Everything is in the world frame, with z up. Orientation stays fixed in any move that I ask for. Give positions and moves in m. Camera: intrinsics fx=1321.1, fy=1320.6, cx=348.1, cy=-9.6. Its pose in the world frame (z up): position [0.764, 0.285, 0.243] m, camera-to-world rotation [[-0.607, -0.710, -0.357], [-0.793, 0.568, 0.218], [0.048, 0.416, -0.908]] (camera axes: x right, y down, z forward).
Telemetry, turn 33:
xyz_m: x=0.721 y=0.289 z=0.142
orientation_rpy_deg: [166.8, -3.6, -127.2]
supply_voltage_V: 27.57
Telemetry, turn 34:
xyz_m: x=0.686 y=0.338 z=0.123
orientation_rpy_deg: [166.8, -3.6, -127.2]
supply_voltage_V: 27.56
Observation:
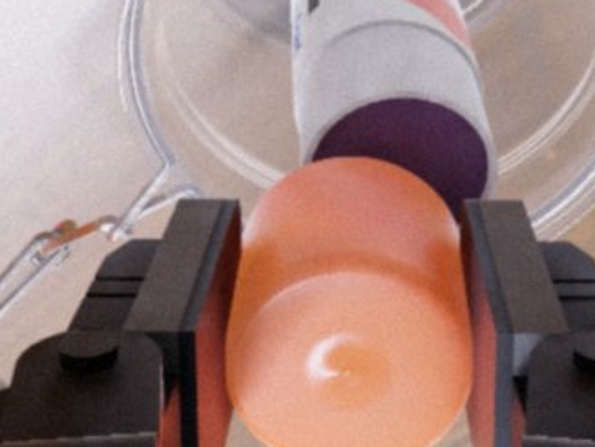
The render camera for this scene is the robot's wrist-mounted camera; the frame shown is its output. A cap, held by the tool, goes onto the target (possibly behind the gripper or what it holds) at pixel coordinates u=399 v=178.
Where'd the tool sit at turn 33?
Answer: x=0.721 y=0.289 z=0.142
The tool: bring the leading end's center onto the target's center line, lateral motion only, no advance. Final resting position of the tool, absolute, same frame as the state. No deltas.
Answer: x=0.687 y=0.329 z=0.123
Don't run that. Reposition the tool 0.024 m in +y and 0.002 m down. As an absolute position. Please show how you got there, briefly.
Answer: Now at x=0.686 y=0.338 z=0.123
Move by x=0.000 y=0.024 z=-0.002
x: 0.686 + 0.000 = 0.686
y: 0.338 + 0.024 = 0.362
z: 0.123 - 0.002 = 0.121
=> x=0.686 y=0.362 z=0.121
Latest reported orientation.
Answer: [166.8, -3.6, -127.2]
